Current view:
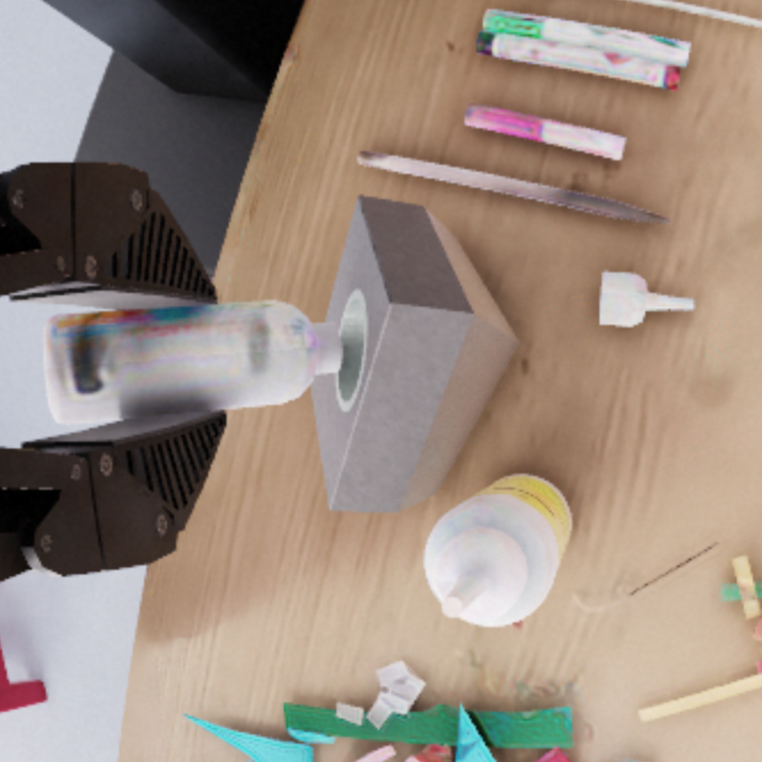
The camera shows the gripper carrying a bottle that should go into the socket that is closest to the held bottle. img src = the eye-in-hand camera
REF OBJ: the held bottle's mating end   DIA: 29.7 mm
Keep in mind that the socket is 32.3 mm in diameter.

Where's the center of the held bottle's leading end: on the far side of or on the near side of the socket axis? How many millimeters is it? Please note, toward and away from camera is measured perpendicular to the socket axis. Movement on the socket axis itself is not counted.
Can't tell exactly from this view: somewhere between 13 mm to the near side and 0 mm. I'd look again from closer, or from another side.
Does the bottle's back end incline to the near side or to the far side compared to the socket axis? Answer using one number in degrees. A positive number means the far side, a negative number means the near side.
-6
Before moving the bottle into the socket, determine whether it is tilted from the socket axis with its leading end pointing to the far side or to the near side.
Far side
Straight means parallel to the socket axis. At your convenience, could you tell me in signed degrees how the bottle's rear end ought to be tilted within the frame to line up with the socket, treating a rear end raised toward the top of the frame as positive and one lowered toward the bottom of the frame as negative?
+10°
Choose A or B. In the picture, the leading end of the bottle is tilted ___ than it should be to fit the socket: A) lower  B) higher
B
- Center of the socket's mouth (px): (350, 350)
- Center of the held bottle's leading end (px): (333, 347)
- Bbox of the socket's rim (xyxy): [337, 298, 364, 401]
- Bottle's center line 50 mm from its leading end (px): (172, 360)
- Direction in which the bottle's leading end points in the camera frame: [0.88, -0.07, 0.47]
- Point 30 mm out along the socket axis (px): (255, 340)
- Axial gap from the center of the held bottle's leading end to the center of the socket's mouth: 6 mm
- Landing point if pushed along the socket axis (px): (351, 349)
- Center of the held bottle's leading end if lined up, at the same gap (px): (332, 348)
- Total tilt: 12°
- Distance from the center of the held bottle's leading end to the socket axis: 2 mm
